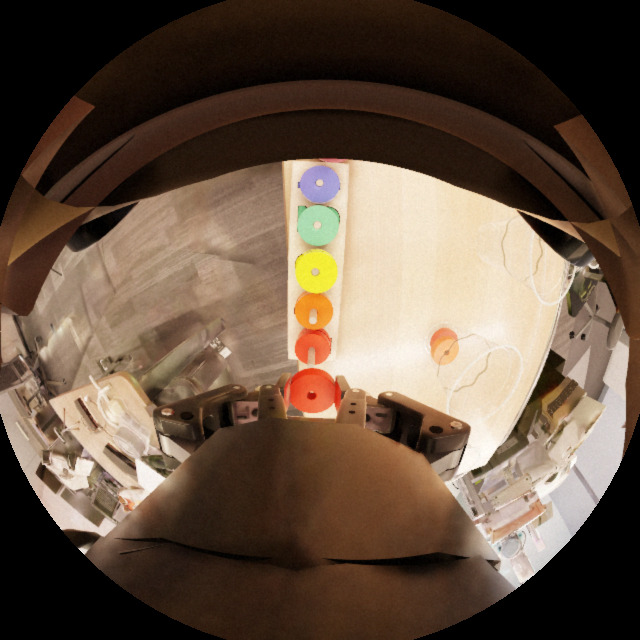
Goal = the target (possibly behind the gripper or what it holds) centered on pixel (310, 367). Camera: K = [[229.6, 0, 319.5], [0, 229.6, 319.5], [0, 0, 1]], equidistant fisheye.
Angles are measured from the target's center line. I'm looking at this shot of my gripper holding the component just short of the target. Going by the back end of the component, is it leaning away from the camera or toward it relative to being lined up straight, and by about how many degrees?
Toward the camera, 4°
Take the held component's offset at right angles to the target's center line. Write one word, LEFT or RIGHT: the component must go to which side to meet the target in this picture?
LEFT
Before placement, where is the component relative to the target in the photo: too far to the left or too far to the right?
It's too far to the right.
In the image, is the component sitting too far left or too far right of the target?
Right
